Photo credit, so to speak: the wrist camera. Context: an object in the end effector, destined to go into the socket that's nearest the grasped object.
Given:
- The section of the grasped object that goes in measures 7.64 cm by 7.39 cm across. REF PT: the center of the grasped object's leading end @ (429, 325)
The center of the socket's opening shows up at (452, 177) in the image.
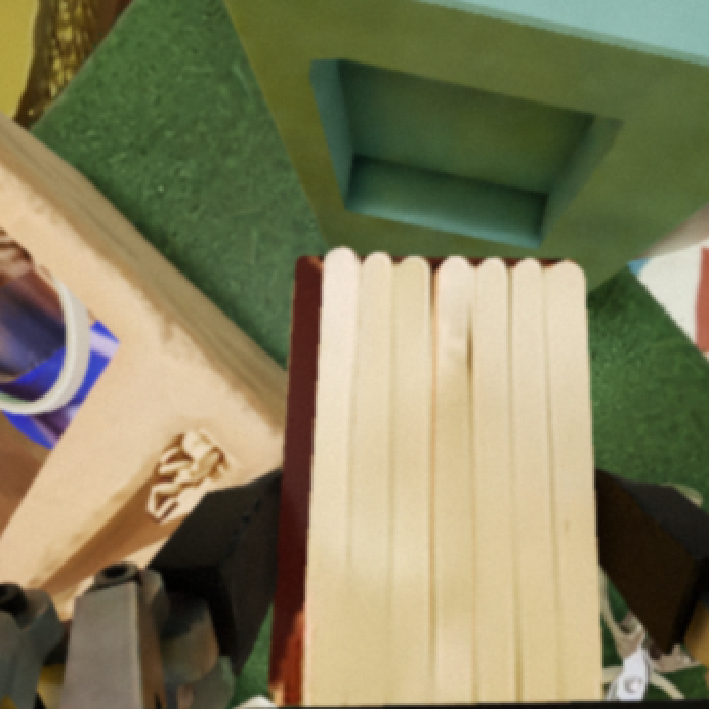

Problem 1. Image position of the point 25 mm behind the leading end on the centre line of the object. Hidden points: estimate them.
(430, 397)
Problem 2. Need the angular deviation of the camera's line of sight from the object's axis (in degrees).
61
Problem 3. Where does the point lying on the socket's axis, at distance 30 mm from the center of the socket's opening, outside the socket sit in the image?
(434, 277)
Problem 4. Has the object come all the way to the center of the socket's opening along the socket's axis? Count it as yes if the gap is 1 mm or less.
no
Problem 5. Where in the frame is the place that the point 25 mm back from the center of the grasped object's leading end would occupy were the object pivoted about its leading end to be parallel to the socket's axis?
(415, 400)
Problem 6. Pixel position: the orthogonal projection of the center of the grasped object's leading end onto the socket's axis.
(426, 321)
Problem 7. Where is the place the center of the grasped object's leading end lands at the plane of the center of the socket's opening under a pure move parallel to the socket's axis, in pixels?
(454, 184)
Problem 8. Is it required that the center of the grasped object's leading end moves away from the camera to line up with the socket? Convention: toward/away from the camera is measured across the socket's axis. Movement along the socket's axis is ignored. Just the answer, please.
no
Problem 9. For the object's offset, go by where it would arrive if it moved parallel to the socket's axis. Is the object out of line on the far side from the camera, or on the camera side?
On the far side from the camera, 4 mm.
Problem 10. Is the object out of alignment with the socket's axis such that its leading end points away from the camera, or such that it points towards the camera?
away
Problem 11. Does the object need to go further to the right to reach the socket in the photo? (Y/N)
N
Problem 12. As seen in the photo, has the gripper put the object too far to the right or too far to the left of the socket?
It has put it too far to the right.
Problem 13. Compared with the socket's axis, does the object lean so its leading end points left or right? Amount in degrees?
10° left
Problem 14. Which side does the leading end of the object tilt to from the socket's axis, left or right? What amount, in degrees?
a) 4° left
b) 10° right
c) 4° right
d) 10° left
d
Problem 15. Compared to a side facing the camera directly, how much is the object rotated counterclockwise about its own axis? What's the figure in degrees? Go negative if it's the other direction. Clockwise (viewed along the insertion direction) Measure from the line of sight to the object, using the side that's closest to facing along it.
-5
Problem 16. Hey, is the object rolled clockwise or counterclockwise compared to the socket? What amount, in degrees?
0°
